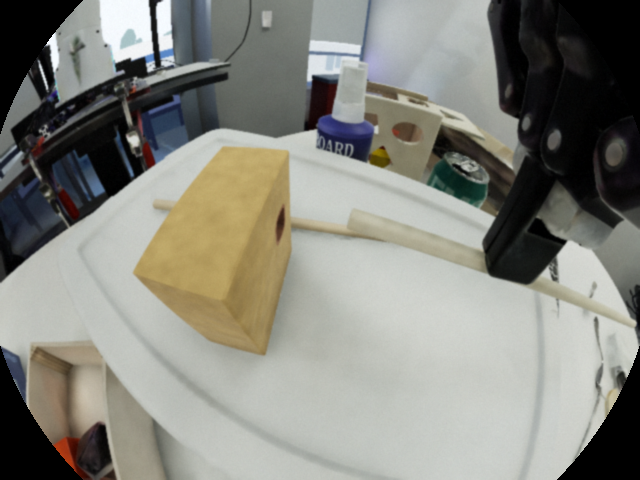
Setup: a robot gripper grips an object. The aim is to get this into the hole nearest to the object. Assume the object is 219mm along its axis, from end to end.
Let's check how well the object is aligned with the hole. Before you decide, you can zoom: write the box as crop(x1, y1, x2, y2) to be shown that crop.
crop(240, 110, 440, 310)
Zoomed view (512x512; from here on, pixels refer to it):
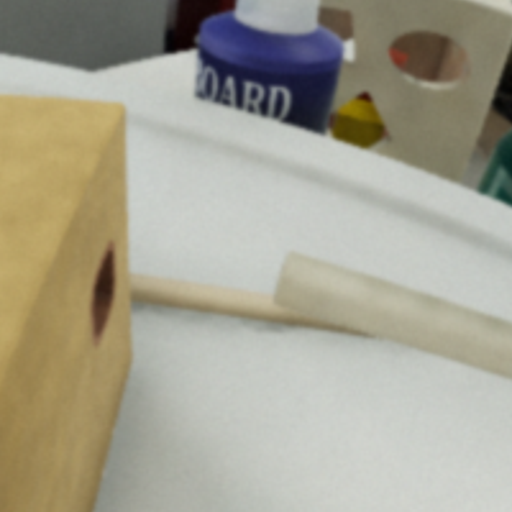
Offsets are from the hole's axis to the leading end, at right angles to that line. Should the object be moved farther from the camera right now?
Yes
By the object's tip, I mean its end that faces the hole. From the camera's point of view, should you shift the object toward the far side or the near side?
The far side
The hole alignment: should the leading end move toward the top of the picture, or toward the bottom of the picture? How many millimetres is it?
Down, 5.5 mm
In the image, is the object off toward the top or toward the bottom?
Top
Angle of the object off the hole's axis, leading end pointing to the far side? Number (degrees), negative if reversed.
8
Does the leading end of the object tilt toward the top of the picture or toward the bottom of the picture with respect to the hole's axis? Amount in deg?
Up, 8 degrees
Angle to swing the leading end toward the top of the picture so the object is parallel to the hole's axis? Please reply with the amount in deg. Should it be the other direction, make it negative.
-8
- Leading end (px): (280, 276)
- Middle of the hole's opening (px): (104, 293)
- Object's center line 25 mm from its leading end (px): (471, 337)
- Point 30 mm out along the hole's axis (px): (327, 328)
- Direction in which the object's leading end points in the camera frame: [-0.94, -0.30, 0.16]
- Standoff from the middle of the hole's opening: 22.3 mm
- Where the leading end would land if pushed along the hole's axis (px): (101, 250)
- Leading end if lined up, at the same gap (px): (270, 318)
